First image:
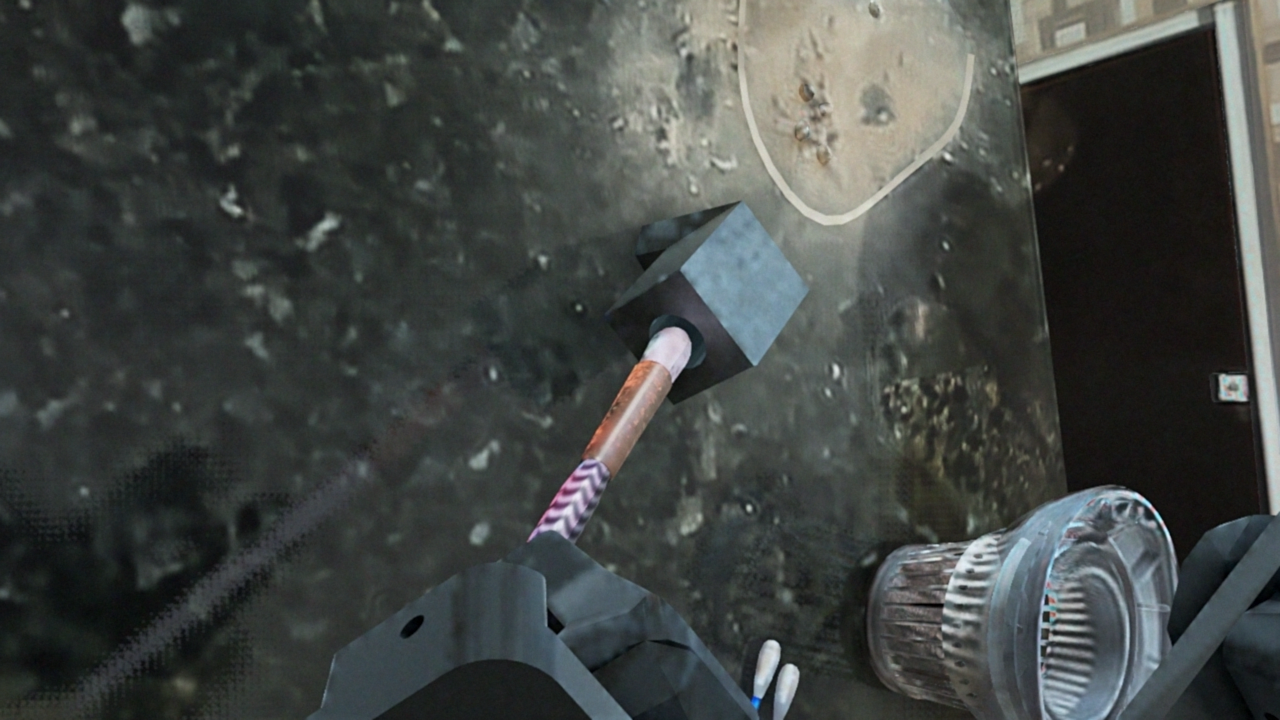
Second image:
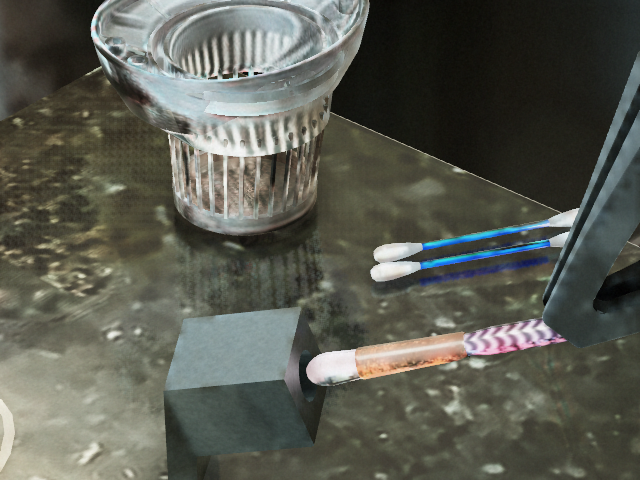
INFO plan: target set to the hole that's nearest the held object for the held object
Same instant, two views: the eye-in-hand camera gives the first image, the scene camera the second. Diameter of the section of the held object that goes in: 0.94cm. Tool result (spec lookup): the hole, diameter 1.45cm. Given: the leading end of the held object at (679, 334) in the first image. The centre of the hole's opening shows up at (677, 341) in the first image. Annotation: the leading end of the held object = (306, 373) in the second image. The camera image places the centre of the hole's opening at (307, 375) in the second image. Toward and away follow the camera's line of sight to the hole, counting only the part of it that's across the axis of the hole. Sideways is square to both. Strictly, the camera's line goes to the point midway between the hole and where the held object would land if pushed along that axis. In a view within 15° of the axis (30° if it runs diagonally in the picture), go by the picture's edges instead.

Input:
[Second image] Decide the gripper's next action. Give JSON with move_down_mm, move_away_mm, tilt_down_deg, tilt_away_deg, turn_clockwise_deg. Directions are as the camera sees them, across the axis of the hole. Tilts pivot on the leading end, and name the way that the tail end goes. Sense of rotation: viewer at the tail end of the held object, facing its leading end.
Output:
{"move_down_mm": 0.8, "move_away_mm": 3.1, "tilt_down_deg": 4, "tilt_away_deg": -4, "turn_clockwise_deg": 0}
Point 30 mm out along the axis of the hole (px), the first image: (616, 415)
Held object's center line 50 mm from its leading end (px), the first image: (588, 482)
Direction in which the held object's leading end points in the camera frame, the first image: [0.39, -0.60, 0.70]
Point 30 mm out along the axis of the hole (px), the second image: (409, 366)
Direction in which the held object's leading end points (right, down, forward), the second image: [-0.95, 0.18, 0.26]
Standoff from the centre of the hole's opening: 0.8 mm
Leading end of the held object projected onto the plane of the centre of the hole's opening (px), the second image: (303, 373)
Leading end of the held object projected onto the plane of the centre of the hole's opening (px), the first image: (681, 332)
